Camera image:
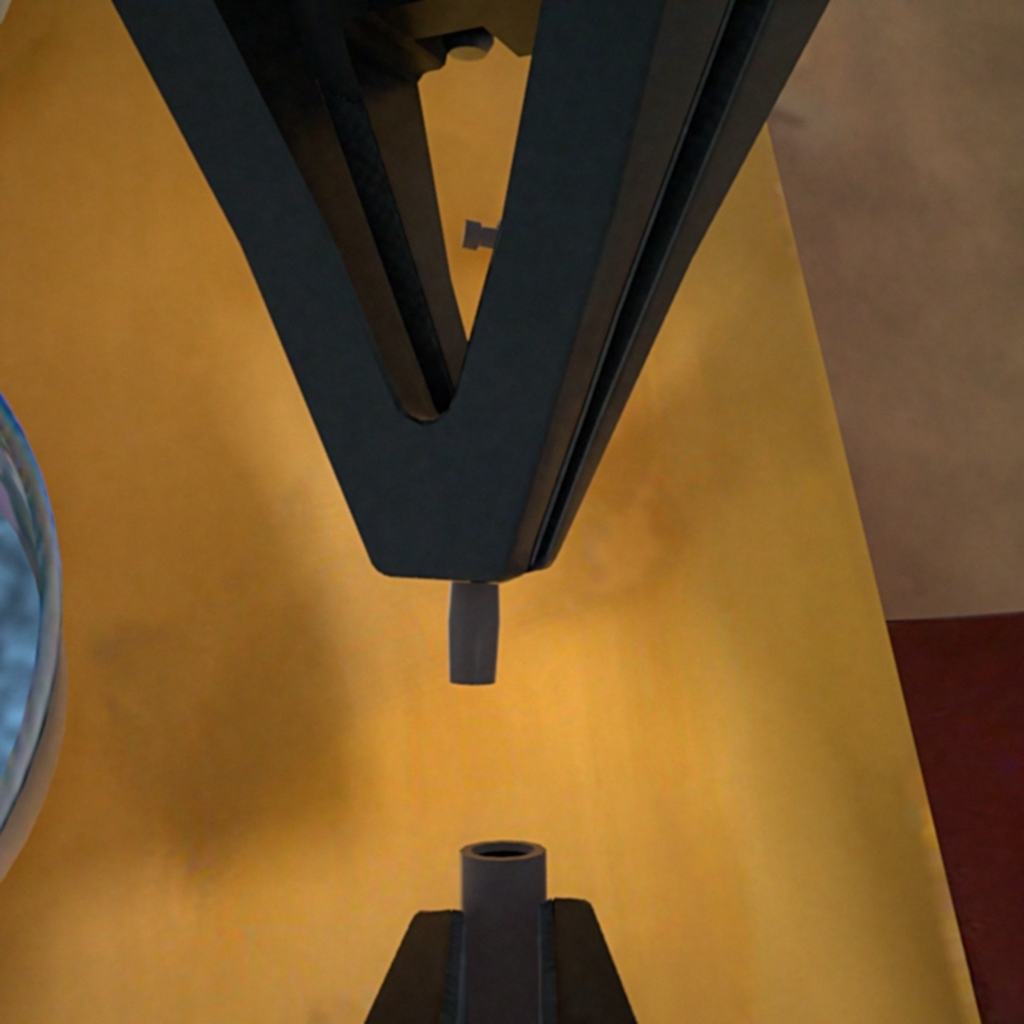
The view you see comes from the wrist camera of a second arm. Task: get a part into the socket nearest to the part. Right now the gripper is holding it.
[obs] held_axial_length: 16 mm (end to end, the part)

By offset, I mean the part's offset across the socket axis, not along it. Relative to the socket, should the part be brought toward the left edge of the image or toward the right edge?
It should be brought toward the right edge.
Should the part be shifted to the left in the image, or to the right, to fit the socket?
It should be shifted to the right.
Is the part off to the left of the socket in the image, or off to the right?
It's off to the left.
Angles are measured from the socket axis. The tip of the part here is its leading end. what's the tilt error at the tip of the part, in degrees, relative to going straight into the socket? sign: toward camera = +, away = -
-4.5°
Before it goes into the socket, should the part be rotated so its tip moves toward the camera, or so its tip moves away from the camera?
It should be rotated so its tip moves toward the camera.
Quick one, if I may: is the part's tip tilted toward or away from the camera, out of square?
Away
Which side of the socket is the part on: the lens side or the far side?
the lens side
